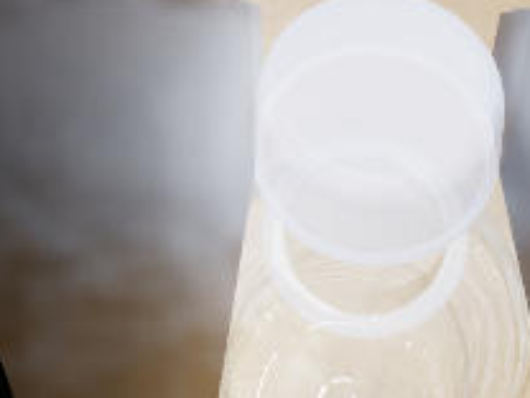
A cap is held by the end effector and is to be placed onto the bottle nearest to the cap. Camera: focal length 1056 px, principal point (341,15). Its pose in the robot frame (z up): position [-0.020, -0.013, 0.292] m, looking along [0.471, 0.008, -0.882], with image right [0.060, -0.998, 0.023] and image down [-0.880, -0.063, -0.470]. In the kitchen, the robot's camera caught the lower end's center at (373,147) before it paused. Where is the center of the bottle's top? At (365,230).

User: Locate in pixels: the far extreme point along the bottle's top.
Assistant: (379,133)
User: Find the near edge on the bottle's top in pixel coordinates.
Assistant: (350,337)
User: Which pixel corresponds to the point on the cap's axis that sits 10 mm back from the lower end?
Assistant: (380,104)
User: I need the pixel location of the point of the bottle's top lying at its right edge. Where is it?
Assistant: (470,246)
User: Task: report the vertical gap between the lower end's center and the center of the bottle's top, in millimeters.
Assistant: 34.0 mm
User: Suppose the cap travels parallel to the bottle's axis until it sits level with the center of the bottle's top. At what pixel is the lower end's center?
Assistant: (361,233)
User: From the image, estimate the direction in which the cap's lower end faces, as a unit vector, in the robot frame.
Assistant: [-0.11, 0.01, -0.99]
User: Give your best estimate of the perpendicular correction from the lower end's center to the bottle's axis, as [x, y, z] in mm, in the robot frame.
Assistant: [0.5, -0.5, 0.0]
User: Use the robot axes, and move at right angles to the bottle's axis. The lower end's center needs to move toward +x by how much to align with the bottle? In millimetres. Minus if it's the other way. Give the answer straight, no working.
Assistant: 0.5
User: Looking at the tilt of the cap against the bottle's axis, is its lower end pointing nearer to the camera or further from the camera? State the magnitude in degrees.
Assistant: nearer, 6°
